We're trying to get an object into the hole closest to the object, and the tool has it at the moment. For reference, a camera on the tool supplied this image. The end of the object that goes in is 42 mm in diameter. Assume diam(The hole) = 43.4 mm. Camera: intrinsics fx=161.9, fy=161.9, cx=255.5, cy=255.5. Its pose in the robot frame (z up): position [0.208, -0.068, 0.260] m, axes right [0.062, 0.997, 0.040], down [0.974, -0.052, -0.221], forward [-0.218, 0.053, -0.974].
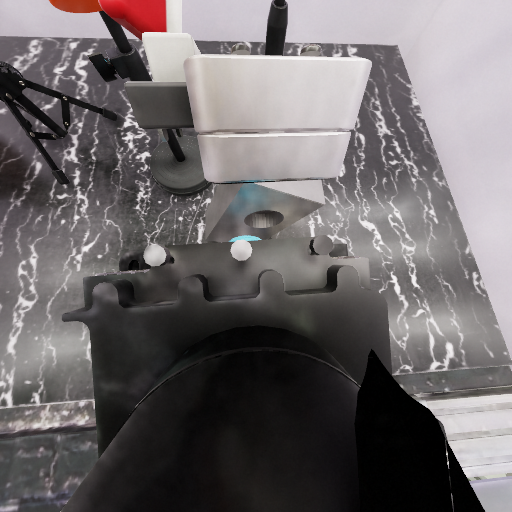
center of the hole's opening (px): [263, 220]
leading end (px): [245, 242]
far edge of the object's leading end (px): [246, 248]
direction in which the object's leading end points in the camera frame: [-0.07, -0.94, 0.35]
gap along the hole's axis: 25.6 mm
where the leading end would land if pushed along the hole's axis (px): [244, 219]

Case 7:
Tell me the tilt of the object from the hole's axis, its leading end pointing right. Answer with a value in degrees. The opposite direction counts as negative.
-0.6

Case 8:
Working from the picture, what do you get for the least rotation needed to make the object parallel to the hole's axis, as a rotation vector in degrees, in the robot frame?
[0, 8, 0]

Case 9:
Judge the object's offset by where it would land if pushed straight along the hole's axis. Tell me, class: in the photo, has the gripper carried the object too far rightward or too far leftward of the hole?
It has carried it too far leftward.

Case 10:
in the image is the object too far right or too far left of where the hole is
too far left

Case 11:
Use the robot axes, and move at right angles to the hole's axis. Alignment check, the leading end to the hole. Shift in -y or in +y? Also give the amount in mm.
21.2 mm +y

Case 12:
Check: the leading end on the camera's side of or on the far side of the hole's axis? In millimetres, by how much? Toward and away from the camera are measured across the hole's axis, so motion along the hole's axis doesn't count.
Hard to tell from this view: probably between 12.0 mm to the camera's side and 1.0 mm to the camera's side. A closer look or another angle would help.

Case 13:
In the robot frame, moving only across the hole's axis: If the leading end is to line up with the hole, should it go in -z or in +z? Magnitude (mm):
Hard to tell from this view: probably between 12.0 mm -z and 1.0 mm -z. I'd look again from closer, or from another side.

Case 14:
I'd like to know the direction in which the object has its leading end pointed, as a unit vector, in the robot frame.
[-0.99, 0.00, -0.13]

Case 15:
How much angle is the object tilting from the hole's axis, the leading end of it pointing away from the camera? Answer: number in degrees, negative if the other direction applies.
7.6

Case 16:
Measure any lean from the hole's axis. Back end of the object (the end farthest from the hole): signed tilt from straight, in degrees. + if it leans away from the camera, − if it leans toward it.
-7.6°
